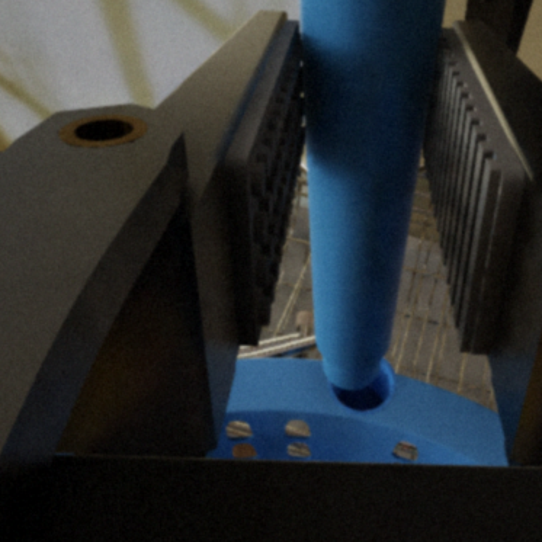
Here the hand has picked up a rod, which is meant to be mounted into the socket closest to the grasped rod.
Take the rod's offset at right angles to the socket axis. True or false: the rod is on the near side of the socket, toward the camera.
True
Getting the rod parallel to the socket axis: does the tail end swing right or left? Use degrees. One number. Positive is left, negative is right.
-0.5
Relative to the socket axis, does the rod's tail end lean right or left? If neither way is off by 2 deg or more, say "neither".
neither
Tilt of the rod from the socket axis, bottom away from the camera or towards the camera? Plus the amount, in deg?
0.9 deg towards
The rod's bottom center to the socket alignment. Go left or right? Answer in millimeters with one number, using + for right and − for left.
4
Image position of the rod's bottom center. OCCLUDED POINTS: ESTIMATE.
(351, 364)
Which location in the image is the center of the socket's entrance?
(362, 381)
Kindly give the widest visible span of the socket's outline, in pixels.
60
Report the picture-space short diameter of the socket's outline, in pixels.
56
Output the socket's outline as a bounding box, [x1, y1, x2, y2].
[332, 354, 392, 410]
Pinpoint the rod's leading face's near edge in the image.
(348, 391)
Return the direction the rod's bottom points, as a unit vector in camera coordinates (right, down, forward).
[-0.05, 0.60, 0.80]
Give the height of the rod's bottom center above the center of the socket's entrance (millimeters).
16
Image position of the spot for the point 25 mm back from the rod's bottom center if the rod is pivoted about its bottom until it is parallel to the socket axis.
(354, 324)
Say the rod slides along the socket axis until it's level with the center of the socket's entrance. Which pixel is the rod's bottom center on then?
(349, 385)
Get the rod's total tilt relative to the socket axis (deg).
1.1
